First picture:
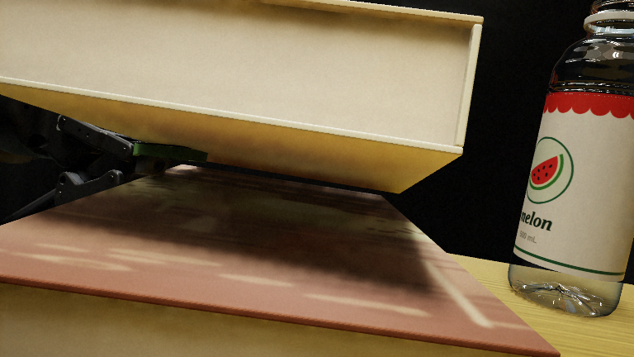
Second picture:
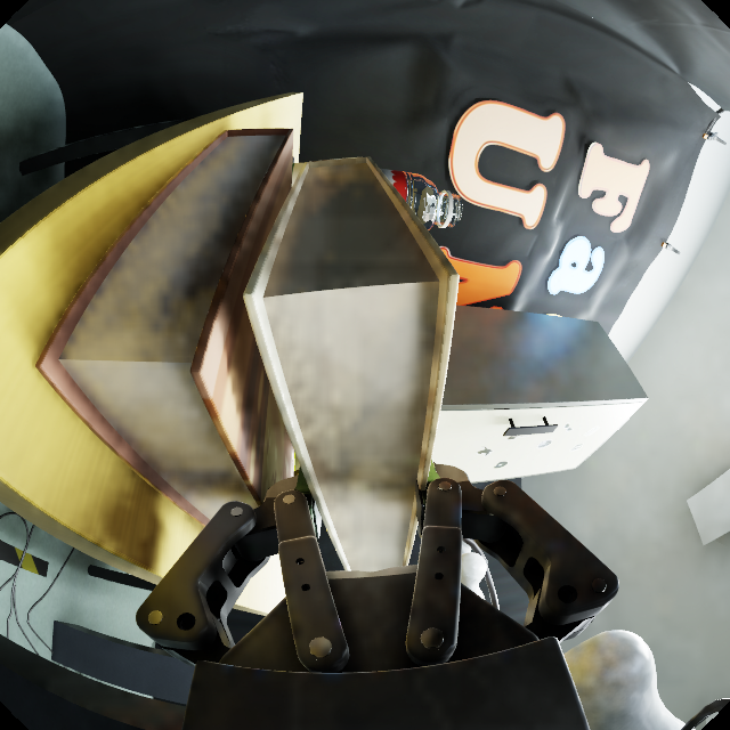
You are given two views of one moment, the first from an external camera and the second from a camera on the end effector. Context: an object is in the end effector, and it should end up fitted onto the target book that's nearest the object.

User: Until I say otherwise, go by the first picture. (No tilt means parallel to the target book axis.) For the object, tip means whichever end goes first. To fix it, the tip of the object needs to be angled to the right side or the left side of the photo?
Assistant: It needs to be angled to the right side.
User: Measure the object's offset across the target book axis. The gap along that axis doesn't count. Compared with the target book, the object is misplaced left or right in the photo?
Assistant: Left
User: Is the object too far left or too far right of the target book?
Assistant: left
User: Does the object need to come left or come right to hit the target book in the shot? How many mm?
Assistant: Right, 8.0 mm
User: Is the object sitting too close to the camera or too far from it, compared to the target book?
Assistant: Too far
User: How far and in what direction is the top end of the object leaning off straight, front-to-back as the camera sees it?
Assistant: 10° away from the camera
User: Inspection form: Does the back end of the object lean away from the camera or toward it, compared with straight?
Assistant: The back end leans 10° away from the camera.
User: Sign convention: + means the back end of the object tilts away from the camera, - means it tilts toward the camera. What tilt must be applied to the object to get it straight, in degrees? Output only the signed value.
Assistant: -10
